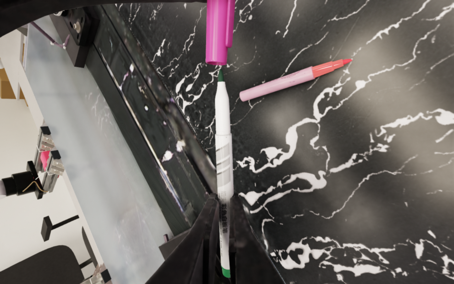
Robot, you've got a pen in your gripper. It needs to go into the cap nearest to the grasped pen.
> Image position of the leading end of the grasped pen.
(220, 68)

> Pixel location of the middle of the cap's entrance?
(216, 63)

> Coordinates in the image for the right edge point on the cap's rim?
(225, 64)

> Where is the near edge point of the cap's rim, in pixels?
(216, 61)

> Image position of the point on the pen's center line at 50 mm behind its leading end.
(224, 156)

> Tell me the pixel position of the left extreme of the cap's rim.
(207, 62)

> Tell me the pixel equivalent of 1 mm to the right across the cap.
2.0

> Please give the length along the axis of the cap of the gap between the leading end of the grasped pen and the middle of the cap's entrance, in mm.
2 mm

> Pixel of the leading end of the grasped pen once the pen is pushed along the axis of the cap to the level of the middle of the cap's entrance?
(220, 65)

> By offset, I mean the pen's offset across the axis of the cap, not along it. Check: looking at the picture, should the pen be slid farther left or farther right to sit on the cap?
Farther left

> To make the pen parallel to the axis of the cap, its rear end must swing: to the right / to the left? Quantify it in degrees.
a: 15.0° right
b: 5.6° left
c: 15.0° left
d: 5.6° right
b

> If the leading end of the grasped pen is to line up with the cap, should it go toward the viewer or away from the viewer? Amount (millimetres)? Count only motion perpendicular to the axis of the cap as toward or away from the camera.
Can't tell exactly from this view: somewhere between 7 mm toward and 6 mm away. I'd look again from closer, or from another side.
